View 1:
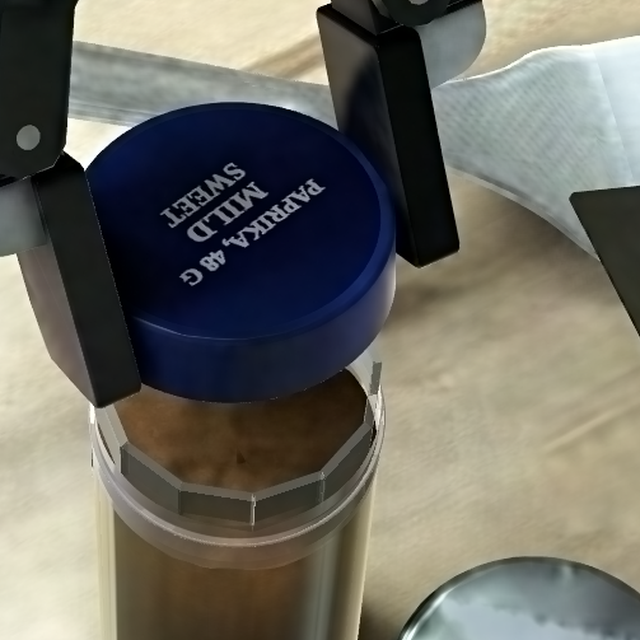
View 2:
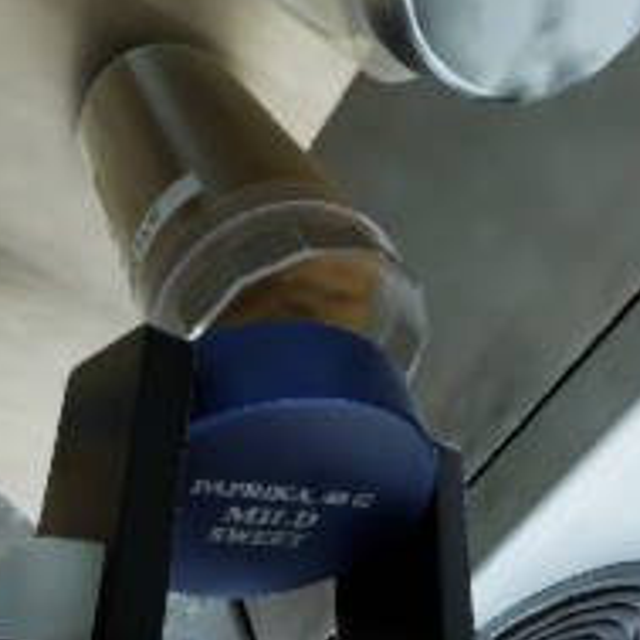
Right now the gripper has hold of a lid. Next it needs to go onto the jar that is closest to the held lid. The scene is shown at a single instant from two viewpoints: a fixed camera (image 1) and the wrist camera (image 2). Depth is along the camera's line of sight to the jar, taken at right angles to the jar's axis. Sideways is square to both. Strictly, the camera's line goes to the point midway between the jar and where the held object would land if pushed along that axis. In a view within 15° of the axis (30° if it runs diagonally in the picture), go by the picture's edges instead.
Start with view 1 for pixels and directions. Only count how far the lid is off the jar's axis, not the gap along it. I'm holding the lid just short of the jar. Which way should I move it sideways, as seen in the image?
Right.

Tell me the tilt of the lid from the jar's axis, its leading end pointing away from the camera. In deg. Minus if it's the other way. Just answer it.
-9

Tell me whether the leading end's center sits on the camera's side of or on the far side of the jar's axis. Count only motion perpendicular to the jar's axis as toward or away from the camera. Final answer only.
Far side

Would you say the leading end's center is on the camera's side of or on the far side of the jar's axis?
Far side

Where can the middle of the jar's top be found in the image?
(239,373)

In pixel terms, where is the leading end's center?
(232,276)

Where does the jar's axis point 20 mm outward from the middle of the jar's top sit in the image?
(243,302)

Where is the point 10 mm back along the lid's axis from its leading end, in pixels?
(232,231)

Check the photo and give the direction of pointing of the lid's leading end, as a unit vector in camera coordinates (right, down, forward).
[-0.02, 0.70, 0.72]

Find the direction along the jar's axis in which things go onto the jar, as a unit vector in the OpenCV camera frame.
[-0.06, 0.57, 0.82]

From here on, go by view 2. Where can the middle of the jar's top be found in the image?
(307,364)

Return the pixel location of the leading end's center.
(256,439)

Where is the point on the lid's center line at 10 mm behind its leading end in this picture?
(269,493)

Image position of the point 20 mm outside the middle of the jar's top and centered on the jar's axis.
(360,452)

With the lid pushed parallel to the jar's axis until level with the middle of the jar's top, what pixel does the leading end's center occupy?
(242,410)

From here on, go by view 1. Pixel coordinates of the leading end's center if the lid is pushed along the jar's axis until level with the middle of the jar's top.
(231,300)

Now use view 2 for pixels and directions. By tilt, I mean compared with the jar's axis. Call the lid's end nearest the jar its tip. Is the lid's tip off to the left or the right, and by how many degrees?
The right, 9°

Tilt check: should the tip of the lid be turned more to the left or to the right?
left

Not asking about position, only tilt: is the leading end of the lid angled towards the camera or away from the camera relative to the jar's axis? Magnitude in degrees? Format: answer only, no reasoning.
Towards, 3°

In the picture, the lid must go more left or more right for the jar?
More right
